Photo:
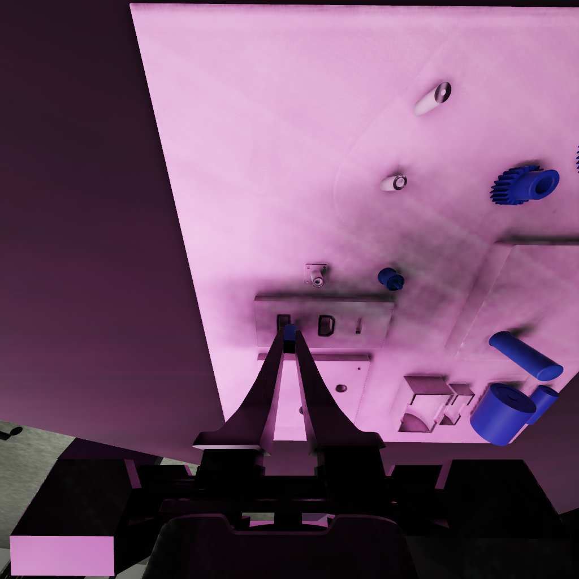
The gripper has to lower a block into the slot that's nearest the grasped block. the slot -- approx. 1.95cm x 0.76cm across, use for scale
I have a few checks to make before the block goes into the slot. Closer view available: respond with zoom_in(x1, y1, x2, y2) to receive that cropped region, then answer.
zoom_in(230, 290, 330, 390)
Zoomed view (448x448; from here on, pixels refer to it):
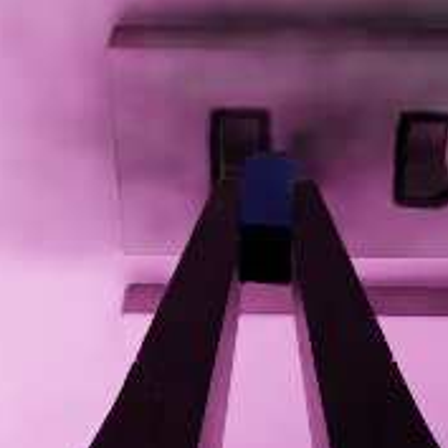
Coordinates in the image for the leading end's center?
(267, 198)
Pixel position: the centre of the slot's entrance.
(240, 159)
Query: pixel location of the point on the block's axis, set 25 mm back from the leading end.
(265, 250)
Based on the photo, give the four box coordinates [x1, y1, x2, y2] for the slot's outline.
[219, 117, 259, 199]
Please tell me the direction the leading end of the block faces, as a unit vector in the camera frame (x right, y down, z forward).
[0.02, -0.10, 0.99]
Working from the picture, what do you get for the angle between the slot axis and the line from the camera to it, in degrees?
37°
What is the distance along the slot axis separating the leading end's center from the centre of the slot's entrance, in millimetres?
6.8 mm
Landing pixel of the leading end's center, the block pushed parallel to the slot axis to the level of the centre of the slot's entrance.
(267, 175)
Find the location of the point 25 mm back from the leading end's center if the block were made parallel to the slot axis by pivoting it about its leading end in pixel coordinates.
(266, 297)
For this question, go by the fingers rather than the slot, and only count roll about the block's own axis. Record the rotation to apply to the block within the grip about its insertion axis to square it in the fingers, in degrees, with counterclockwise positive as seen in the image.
+5°
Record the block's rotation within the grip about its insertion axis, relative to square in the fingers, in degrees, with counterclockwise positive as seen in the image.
-5°
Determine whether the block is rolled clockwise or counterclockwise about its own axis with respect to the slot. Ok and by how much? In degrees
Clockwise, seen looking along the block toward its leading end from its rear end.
clockwise, 4°
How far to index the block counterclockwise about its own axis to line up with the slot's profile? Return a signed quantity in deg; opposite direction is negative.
4
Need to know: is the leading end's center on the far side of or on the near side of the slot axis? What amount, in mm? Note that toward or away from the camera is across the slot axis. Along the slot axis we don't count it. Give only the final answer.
far side, 3.8 mm
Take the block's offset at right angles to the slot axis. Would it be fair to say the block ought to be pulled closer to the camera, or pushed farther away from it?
pulled
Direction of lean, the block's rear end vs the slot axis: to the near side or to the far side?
near side
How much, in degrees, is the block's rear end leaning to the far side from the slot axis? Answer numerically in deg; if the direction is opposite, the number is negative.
-20
